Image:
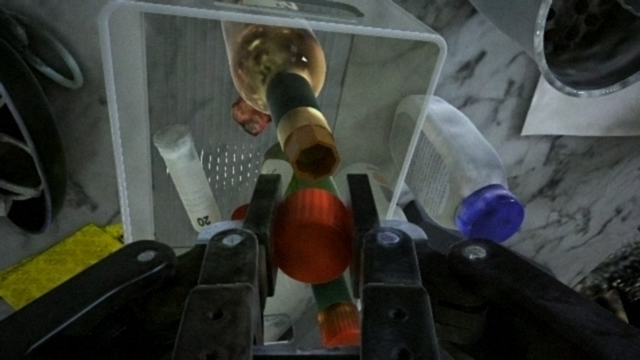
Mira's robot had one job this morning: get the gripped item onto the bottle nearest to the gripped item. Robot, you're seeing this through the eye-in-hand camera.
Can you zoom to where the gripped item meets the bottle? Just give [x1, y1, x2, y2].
[200, 120, 380, 300]
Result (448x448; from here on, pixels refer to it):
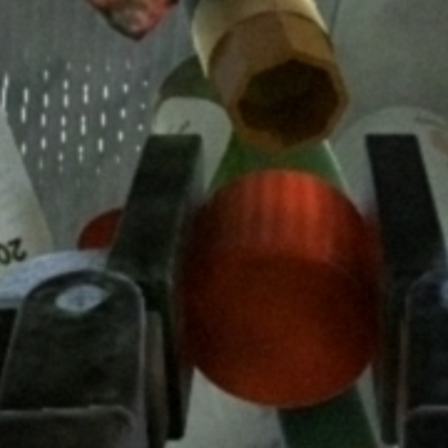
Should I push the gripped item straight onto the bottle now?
No. Tilt the gripped item's back end 8.5 degrees right and 13.1 degrees away from the camera, pivoting on its leading end. Move the gripped item 7 mm right. Then guide it straight on.
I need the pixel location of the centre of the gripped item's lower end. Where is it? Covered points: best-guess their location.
(280, 246)
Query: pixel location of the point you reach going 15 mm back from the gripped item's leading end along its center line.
(281, 313)
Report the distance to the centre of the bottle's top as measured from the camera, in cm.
16.7 cm
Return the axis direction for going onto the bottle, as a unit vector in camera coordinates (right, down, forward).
[-0.22, -0.59, 0.78]
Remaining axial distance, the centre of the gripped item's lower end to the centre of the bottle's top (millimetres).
28 mm
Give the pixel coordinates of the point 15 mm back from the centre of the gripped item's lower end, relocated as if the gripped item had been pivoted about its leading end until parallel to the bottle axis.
(307, 329)
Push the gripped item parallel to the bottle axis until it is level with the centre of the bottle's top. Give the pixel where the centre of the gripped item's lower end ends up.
(241, 124)
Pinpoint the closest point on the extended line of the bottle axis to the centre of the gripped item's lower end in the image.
(334, 224)
